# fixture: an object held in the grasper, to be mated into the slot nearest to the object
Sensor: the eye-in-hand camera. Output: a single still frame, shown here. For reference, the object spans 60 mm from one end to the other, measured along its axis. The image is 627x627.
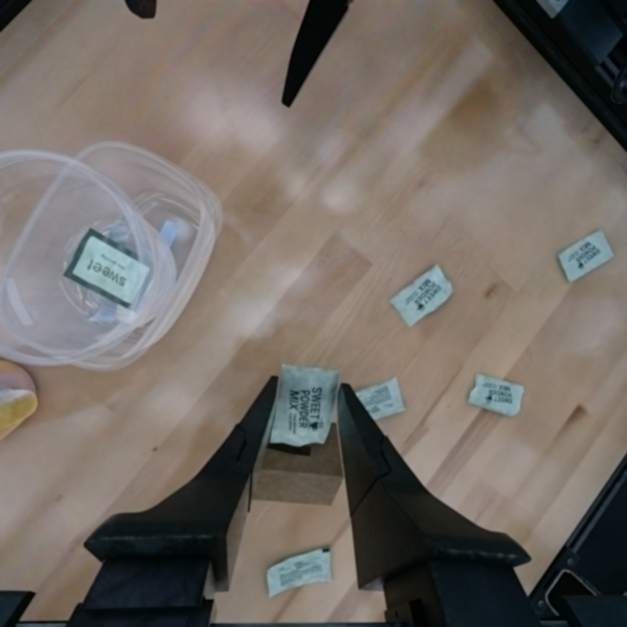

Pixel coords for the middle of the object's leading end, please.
x=297, y=443
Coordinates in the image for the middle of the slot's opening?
x=285, y=448
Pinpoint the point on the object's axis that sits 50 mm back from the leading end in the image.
x=310, y=381
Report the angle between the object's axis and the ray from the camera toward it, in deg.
35 deg
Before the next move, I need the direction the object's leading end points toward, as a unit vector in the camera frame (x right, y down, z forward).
[-0.17, 0.89, 0.41]
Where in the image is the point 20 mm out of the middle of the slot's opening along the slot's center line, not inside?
x=290, y=427
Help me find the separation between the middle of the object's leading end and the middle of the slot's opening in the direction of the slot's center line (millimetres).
10 mm
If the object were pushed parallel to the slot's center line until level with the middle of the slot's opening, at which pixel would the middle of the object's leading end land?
x=294, y=453
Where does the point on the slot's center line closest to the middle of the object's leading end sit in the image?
x=288, y=438
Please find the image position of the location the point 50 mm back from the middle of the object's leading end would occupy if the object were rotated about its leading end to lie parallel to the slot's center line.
x=312, y=383
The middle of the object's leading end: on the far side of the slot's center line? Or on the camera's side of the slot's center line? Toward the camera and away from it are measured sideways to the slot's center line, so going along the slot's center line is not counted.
Camera's side
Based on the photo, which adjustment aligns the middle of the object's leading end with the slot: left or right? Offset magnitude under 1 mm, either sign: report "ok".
Left
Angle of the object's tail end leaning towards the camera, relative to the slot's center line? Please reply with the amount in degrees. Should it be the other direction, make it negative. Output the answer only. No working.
-1
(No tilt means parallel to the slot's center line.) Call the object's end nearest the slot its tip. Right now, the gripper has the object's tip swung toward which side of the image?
Right
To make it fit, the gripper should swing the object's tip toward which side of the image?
Left
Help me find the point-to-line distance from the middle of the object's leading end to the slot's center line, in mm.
7 mm
